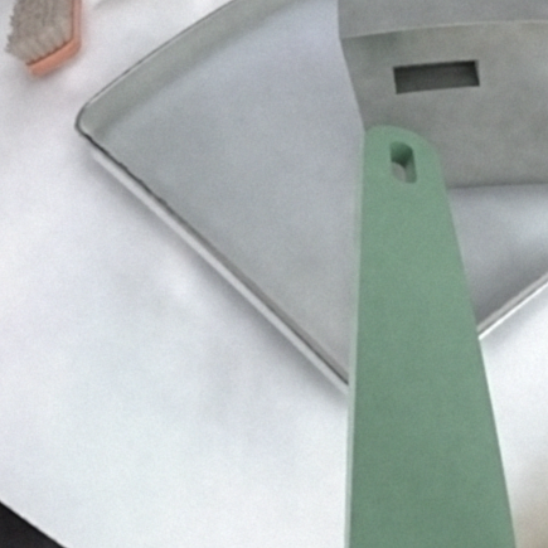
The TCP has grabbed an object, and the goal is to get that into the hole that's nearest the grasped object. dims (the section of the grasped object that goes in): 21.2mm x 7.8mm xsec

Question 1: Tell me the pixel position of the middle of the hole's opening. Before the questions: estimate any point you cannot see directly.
(436, 76)

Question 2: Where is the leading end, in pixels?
(394, 137)

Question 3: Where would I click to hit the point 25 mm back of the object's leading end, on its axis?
(400, 187)

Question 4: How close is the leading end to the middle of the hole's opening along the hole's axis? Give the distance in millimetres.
21.9 mm

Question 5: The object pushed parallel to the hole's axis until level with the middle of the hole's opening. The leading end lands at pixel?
(390, 90)

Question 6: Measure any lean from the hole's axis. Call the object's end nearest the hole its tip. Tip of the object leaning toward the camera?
No

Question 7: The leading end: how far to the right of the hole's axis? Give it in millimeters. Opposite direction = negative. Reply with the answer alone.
-14.3

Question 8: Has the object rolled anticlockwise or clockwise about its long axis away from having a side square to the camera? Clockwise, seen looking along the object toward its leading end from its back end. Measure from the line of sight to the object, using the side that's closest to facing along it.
Clockwise

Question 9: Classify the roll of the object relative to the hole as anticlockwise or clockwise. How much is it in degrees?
26° clockwise

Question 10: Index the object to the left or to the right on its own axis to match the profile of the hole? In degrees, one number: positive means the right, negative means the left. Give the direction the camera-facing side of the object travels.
-26

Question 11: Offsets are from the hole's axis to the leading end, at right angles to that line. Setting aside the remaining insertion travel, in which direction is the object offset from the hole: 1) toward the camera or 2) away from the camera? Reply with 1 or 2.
2

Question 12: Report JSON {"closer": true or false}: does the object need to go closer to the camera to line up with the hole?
{"closer": true}
